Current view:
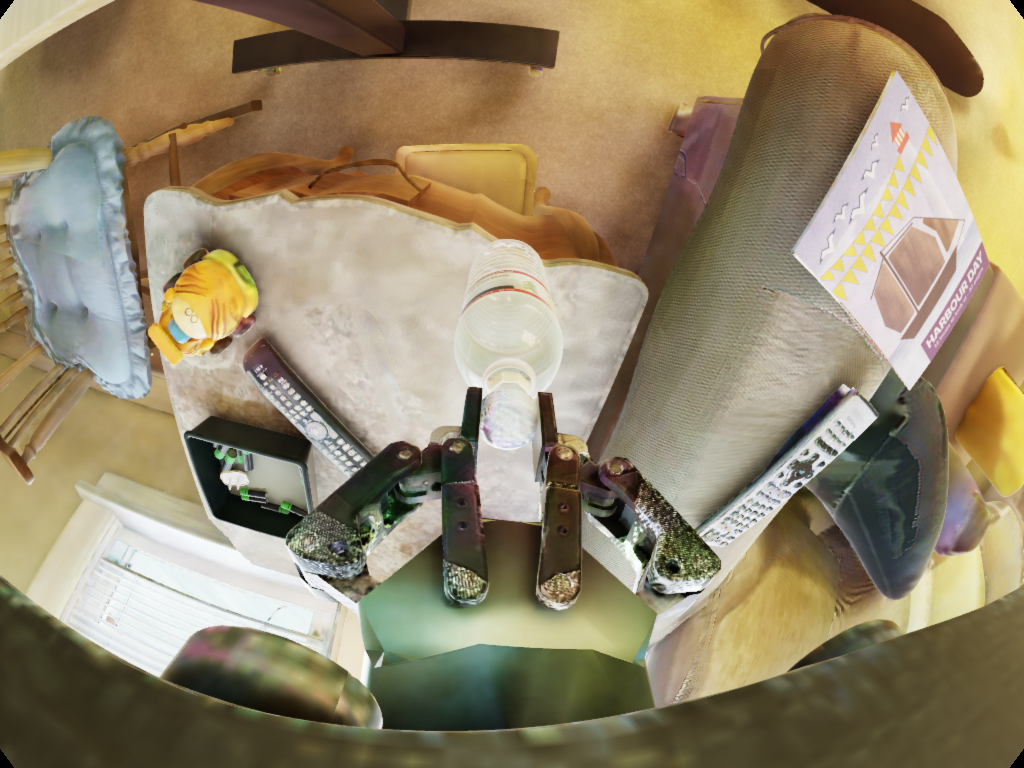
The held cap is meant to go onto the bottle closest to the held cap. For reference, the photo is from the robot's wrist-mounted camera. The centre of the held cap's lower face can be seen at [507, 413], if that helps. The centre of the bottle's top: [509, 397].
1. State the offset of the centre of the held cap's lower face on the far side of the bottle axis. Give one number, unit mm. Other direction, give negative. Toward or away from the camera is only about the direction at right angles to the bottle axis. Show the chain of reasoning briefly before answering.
Leading end at [507, 413], bottle at [509, 397]
Gap along the axis ≈ 19.9 mm
Pushed straight on, it lands at [507, 388]
Its miss has a component of 9.9 px towards the camera
Scale that way ≈ 1.68 px/mm
Offset = 9.9 / 1.68 = 5.9 mm
Final answer: -5.9

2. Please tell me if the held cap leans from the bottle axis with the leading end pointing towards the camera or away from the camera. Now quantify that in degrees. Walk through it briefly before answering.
If it were straight, the held cap would be seen about 38° from end-on
It's seen about 37° from end-on
Its tail end leans 38 - 37 = 1° towards the camera, so its leading end points away from the camera
Final answer: Away, 1°

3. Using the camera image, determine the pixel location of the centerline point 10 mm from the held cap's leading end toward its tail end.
[507, 427]

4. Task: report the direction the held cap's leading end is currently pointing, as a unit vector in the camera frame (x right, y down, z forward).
[-0.01, -0.55, 0.84]

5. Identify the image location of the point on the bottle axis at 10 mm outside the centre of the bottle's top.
[509, 410]

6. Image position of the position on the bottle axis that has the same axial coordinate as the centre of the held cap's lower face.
[509, 423]

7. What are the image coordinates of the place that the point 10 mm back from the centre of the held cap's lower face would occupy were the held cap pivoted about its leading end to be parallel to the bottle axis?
[507, 427]
